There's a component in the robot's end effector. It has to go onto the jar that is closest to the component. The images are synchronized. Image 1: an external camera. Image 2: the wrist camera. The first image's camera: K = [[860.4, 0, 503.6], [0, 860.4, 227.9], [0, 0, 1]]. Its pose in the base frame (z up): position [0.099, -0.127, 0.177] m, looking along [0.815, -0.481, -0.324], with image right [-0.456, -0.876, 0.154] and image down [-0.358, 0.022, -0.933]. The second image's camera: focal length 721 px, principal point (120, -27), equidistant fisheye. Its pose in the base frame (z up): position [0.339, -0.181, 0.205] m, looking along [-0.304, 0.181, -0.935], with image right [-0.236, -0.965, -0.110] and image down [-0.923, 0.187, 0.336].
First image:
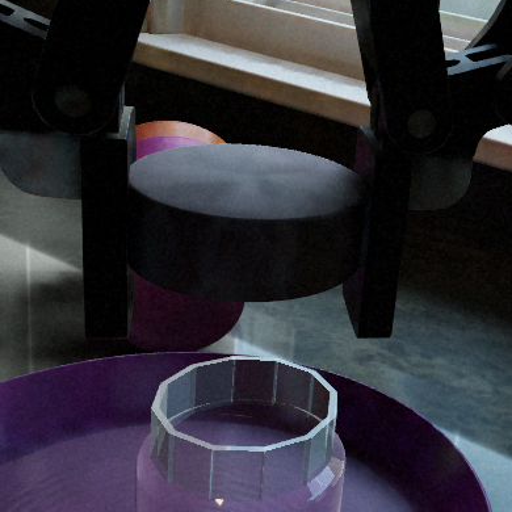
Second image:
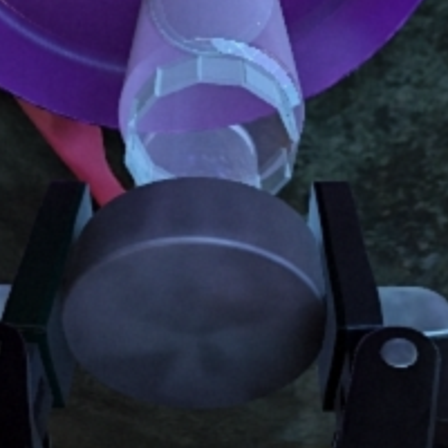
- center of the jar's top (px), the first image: (248, 399)
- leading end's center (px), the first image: (246, 251)
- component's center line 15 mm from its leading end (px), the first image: (250, 177)
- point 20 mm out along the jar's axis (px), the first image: (254, 312)
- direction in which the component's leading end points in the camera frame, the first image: [-0.15, 0.92, 0.35]
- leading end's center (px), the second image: (196, 272)
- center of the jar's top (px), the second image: (211, 153)
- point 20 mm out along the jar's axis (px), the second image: (210, 212)
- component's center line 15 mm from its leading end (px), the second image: (192, 337)
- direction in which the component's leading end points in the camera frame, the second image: [0.12, -0.36, 0.93]
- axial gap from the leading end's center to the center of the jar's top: 33.9 mm
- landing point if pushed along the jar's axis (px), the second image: (200, 163)
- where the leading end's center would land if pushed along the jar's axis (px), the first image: (237, 406)

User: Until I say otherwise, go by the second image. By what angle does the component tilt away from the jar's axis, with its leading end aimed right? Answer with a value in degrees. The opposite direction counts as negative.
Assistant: 1

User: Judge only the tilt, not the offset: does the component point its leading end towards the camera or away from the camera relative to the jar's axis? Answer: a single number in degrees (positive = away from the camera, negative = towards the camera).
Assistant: -1

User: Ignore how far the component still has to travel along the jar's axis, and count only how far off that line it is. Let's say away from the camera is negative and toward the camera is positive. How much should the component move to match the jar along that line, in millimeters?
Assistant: +2.5 mm

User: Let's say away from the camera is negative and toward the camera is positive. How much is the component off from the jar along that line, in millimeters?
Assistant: -2.5 mm
